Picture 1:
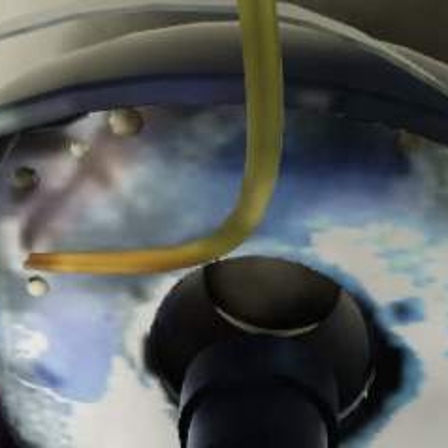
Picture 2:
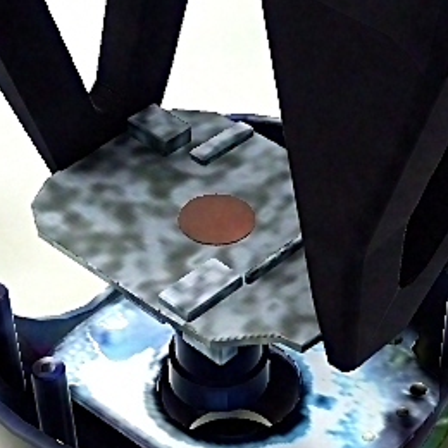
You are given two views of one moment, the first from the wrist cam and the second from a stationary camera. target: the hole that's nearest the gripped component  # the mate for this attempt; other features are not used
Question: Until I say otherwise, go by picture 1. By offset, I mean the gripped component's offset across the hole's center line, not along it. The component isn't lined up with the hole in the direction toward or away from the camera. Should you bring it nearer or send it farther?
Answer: Nearer
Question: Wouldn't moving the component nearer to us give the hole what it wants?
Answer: Yes
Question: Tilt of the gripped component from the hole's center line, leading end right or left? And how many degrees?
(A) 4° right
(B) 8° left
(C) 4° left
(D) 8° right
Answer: C
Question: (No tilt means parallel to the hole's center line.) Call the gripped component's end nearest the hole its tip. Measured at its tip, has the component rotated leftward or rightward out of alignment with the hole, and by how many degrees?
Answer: Leftward, 4°
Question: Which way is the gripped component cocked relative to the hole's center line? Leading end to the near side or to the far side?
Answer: near side
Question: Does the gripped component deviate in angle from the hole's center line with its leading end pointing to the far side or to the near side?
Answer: near side
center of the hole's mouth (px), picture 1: (261, 352)
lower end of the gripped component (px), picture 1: (259, 391)
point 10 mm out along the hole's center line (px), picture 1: (252, 414)
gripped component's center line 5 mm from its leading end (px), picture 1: (258, 424)
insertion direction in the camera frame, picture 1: [0.14, -0.39, 0.91]
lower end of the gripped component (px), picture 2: (219, 377)
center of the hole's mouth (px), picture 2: (229, 383)
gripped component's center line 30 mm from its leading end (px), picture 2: (217, 237)
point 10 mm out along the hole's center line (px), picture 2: (228, 337)
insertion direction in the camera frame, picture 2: [-0.02, 0.73, 0.69]
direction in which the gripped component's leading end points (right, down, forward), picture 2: [-0.04, 0.68, 0.74]
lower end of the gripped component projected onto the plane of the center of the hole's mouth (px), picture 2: (219, 391)
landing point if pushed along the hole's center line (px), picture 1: (262, 372)
